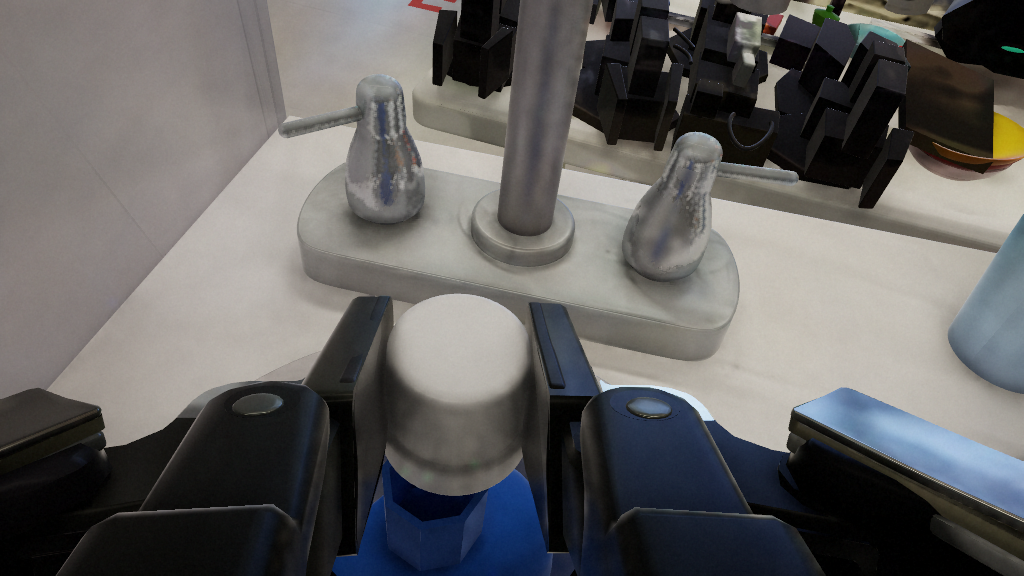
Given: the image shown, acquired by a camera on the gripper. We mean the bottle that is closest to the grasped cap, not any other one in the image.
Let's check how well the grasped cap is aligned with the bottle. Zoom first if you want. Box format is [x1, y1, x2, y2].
[270, 220, 610, 560]
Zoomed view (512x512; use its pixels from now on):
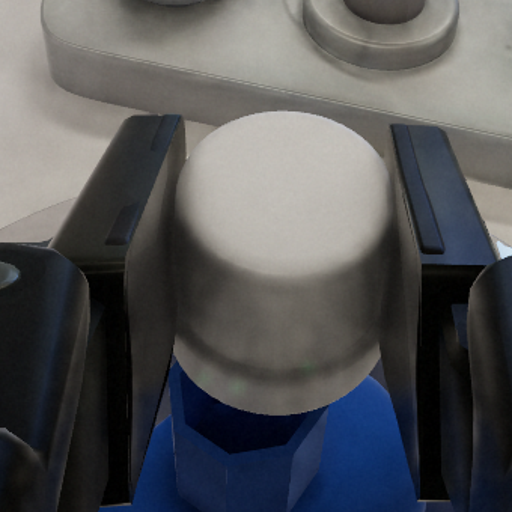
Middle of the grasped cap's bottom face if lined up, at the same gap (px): (249, 325)
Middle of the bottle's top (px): (247, 387)
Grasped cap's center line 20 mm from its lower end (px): (285, 204)
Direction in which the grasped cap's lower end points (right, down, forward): [-0.10, 0.69, 0.72]

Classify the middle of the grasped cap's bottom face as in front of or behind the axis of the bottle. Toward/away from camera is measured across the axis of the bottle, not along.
Behind

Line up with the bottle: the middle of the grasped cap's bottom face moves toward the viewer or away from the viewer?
Toward
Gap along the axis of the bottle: 14 mm
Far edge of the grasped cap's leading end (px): (282, 222)
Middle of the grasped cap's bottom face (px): (279, 311)
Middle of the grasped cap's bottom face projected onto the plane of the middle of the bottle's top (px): (275, 374)
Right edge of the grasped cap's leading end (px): (389, 314)
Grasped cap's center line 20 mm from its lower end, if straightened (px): (286, 202)
